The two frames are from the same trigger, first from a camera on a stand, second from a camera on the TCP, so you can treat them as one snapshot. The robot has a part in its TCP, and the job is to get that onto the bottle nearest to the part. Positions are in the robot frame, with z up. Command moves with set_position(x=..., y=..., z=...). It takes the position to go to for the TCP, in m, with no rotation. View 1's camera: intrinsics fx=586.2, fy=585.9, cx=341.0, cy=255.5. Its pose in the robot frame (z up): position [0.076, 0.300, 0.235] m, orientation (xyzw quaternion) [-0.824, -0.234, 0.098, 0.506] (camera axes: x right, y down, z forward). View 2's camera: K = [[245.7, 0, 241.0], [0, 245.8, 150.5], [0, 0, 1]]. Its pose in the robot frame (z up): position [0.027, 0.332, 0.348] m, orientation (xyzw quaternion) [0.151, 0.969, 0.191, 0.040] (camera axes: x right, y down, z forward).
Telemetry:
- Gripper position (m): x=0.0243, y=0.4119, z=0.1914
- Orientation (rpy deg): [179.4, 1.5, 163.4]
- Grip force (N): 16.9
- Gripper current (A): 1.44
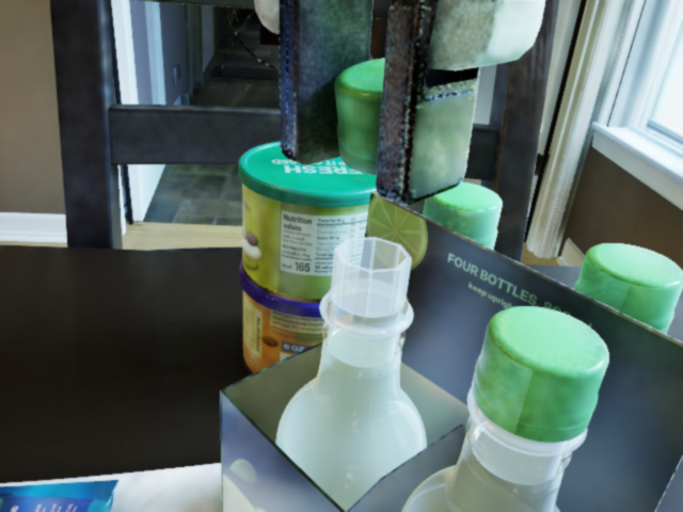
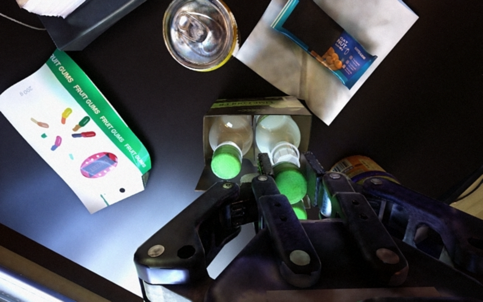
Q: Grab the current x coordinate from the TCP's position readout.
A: 0.0243

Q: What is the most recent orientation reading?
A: [179.4, 1.5, 163.4]

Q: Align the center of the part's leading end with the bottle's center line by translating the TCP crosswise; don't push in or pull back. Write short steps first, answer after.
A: Now at x=0.0243, y=0.4119, z=0.1914
Move by x=-0.0059, y=0.0071, z=0.0000
x: 0.0243 - 0.0059 = 0.0184
y: 0.4119 + 0.0071 = 0.4190
z: 0.1914 + 0.0000 = 0.1914
So: set_position(x=0.0184, y=0.4190, z=0.1914)

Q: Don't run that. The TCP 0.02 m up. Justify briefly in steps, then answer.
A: Now at x=0.0243, y=0.4119, z=0.1914
Move by x=0.0000, y=0.0000, z=0.0200
x: 0.0243 + 0.0000 = 0.0243
y: 0.4119 + 0.0000 = 0.4119
z: 0.1914 + 0.0200 = 0.2114
So: set_position(x=0.0243, y=0.4119, z=0.2114)
